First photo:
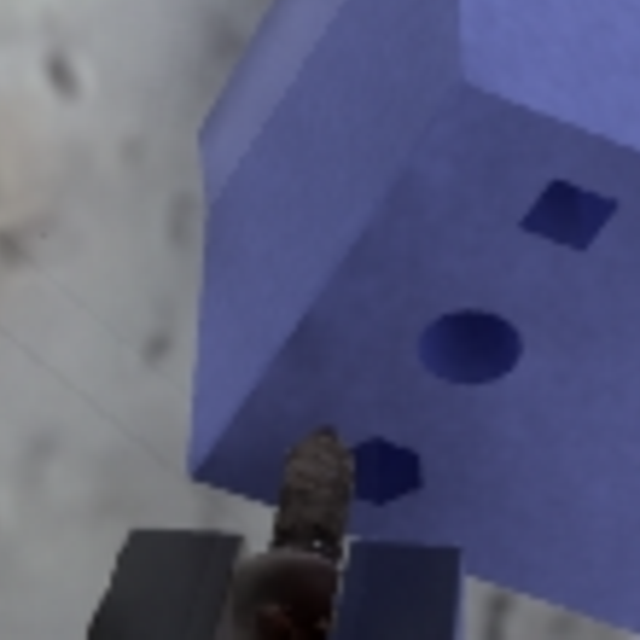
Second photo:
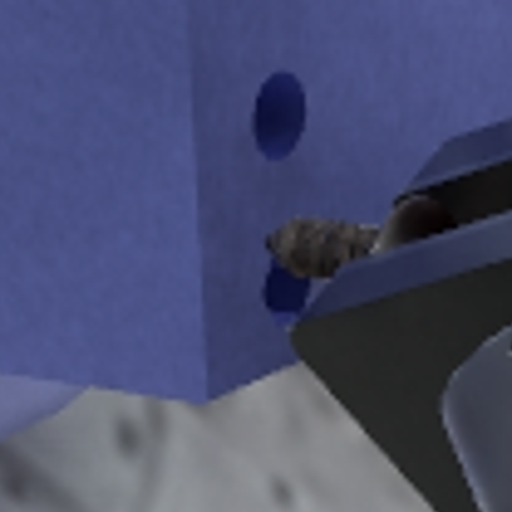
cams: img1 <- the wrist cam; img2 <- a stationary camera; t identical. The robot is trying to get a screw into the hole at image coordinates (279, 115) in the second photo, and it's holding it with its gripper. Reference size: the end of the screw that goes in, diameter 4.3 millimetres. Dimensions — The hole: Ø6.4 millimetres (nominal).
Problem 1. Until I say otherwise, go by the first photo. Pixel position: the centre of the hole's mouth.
(469, 348)

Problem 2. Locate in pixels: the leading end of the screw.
(325, 430)

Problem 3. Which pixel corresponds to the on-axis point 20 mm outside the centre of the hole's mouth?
(481, 633)

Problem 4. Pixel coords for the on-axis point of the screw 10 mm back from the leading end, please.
(303, 555)

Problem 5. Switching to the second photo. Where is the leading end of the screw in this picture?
(269, 242)

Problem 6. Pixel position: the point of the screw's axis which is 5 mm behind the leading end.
(320, 249)

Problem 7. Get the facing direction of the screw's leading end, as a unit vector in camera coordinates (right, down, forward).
[-0.71, -0.10, 0.69]

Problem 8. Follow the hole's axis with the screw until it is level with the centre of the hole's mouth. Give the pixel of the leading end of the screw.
(234, 237)

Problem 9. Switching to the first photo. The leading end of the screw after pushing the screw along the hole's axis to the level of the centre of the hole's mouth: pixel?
(326, 391)

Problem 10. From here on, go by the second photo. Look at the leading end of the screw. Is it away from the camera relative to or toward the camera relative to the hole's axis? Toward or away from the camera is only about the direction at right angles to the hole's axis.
Toward

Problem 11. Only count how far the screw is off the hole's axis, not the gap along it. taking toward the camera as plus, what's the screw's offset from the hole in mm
+3.5 mm

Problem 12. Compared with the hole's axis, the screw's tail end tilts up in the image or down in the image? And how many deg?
0°

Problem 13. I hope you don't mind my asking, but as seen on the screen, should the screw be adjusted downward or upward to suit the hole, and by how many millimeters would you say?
Upward, 9.0 mm

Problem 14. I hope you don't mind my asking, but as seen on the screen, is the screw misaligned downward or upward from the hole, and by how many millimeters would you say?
Downward, 9.0 mm

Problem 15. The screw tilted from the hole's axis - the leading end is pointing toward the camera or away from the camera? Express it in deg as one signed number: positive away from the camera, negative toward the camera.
9

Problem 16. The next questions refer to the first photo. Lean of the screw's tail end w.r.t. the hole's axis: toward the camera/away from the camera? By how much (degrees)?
7° toward
